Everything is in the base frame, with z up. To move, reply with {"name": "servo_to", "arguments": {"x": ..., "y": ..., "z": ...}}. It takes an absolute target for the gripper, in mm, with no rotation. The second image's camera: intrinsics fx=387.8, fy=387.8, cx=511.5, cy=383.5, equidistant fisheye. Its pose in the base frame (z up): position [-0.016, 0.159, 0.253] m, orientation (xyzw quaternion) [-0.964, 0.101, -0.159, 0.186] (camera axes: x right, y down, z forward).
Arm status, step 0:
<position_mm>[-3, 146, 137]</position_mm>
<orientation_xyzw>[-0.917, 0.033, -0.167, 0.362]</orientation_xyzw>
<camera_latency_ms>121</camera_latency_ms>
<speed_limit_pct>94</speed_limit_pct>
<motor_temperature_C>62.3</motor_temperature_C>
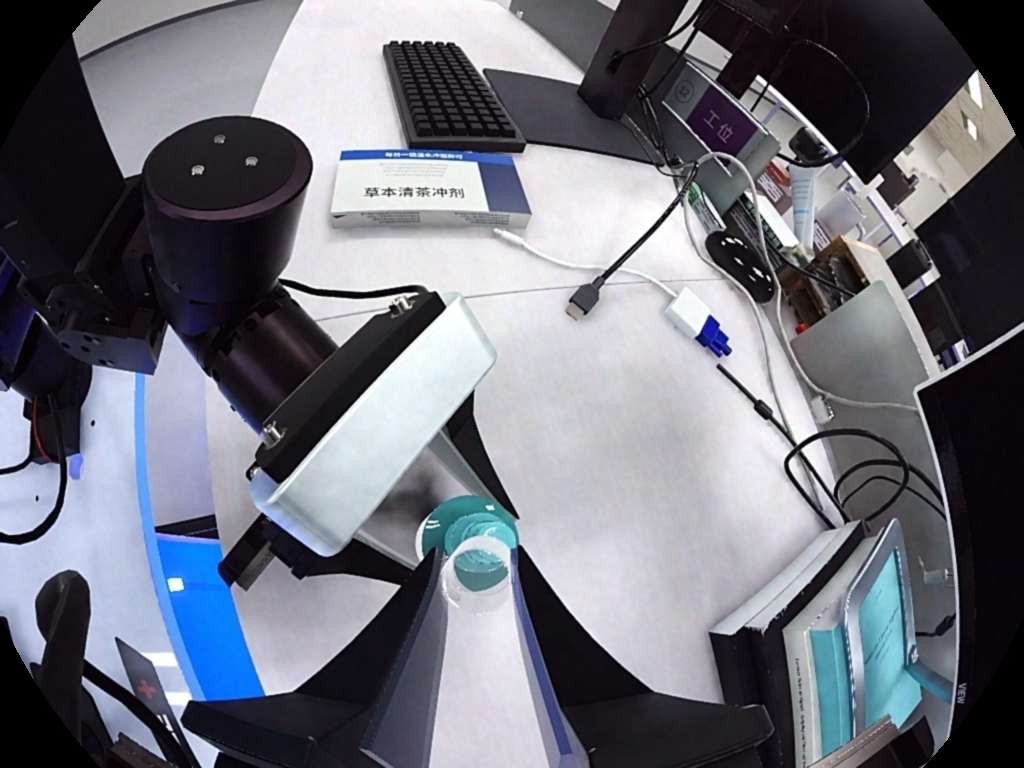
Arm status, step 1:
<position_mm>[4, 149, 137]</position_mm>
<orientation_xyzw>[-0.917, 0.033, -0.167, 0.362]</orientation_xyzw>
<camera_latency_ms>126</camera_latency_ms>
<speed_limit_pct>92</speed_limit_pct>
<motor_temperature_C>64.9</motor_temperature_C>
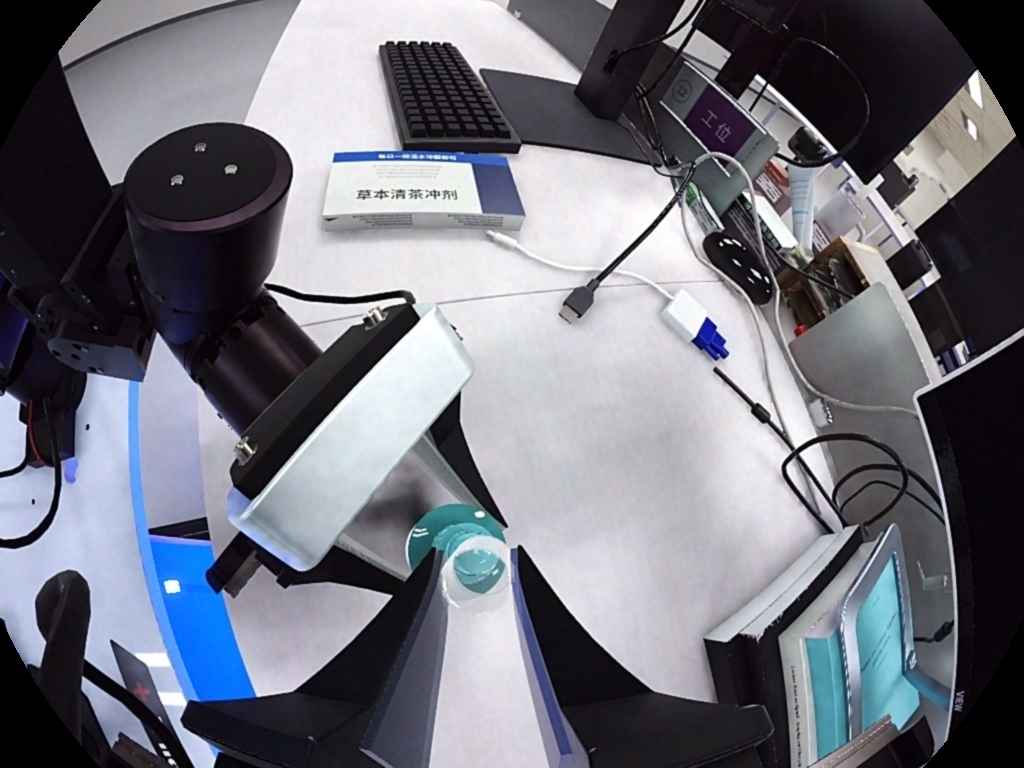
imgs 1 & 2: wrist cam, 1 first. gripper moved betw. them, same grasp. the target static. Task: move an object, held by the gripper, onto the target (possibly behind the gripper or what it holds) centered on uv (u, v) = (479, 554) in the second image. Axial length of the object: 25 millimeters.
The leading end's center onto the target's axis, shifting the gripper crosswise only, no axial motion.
{"name": "servo_to", "arguments": {"x": 5, "y": 153, "z": 137}}

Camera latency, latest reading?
126 ms

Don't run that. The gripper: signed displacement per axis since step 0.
[7, 3, 0]

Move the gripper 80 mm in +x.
{"name": "servo_to", "arguments": {"x": 84, "y": 149, "z": 137}}
